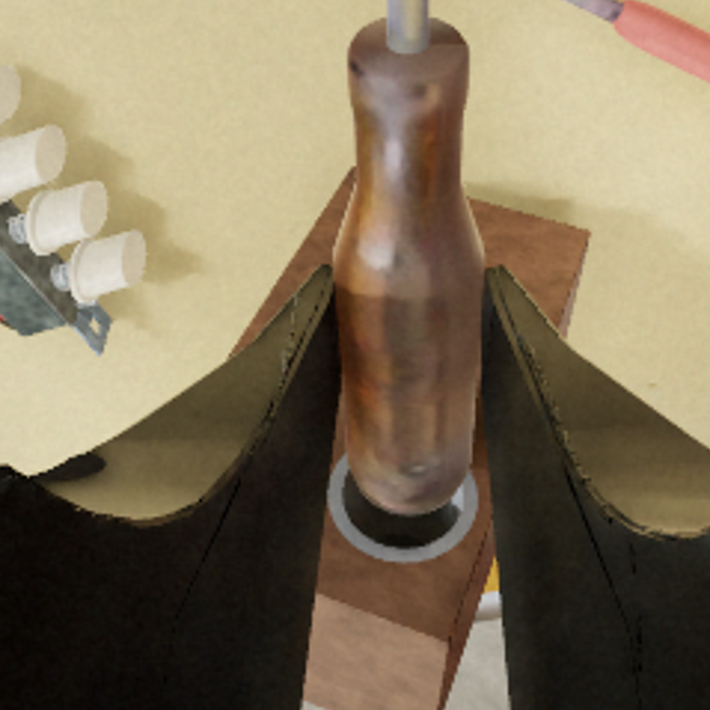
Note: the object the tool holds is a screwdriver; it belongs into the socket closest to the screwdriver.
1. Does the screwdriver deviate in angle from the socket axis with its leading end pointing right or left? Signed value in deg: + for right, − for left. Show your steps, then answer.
Leading end at (409, 473)
50 mm back along its center line: (409, 260)
If it were straight, that would be at (428, 263)
The difference has a component of 19.6 px left
At about 7.31 px/mm, that's 19.6 / 7.31 = 2.7 mm
Its tail end leans asin(2.7 / 50) = 3° that way, so its leading end points right
Final answer: 3
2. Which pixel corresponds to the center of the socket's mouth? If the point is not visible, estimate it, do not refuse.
(402, 493)
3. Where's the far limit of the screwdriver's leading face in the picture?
(412, 429)
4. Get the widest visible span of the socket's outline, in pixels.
121 px
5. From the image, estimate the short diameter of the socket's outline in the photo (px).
105 px
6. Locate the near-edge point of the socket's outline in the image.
(397, 548)
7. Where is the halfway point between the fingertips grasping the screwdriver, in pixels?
(410, 256)
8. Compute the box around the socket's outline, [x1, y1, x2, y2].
[342, 443, 463, 548]
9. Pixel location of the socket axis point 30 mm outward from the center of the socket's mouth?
(412, 387)
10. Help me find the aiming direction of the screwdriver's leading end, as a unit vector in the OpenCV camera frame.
[0.01, 0.75, 0.67]
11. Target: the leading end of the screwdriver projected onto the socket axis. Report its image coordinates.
(405, 462)
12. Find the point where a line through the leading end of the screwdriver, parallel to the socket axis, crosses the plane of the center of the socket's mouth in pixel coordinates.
(406, 504)
